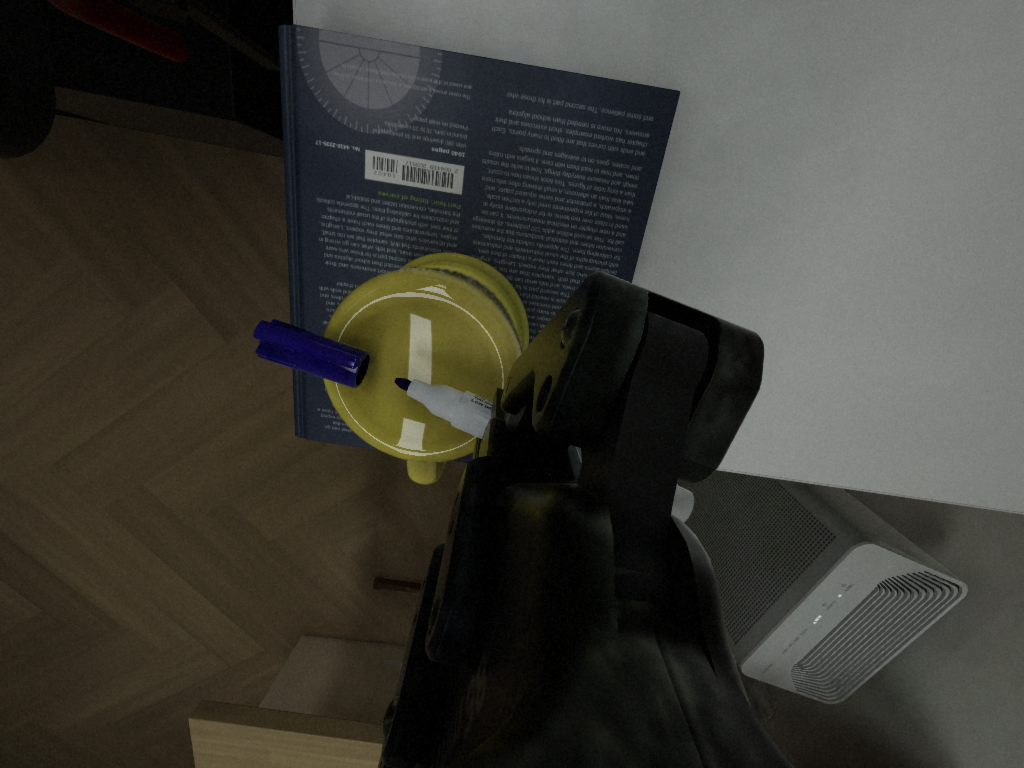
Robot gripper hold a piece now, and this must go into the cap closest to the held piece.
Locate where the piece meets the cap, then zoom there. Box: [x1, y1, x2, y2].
[300, 310, 450, 460]
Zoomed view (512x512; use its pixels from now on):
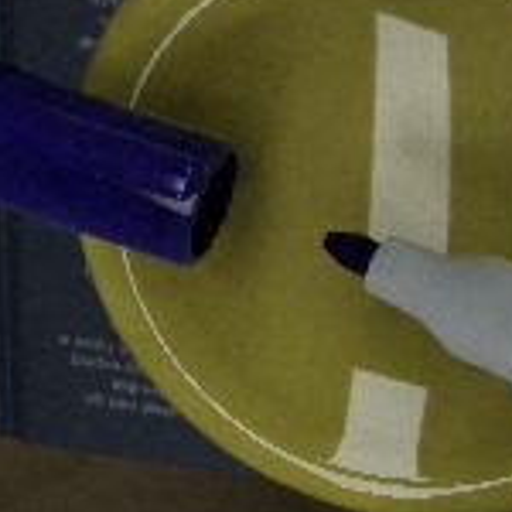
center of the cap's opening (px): (213, 205)
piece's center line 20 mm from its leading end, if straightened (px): (487, 292)
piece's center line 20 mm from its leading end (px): (477, 306)
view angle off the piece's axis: 70 deg
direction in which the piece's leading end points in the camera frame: [-0.92, -0.39, 0.08]
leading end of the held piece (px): (323, 238)
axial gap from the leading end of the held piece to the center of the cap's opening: 13 mm
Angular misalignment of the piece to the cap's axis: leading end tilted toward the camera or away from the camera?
away
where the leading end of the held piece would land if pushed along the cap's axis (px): (211, 201)
